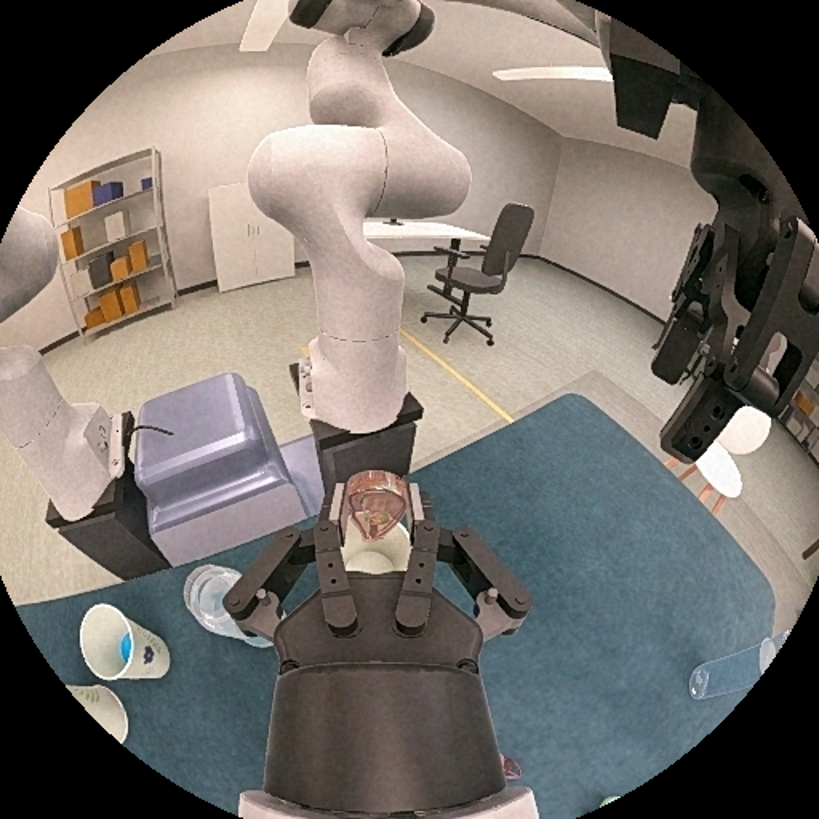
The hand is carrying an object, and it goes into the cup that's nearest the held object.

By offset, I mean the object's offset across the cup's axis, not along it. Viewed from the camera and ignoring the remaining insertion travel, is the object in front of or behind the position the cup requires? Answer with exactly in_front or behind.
behind
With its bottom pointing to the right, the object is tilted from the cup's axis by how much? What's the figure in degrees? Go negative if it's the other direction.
-3.3
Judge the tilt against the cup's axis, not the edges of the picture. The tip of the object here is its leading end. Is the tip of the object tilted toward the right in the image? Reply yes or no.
no
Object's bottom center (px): (369, 537)
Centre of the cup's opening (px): (368, 549)
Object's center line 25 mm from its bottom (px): (370, 524)
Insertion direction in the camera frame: [-0.10, 0.74, 0.66]
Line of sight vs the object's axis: 23.7°
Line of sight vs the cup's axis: 21.9°
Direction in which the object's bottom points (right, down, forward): [-0.16, 0.73, 0.66]
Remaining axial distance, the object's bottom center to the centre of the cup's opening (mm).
Hard to tell from this far: about 6 to 34 mm. A closer look would help.
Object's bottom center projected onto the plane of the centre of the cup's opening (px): (369, 543)
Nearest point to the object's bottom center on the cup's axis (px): (368, 542)
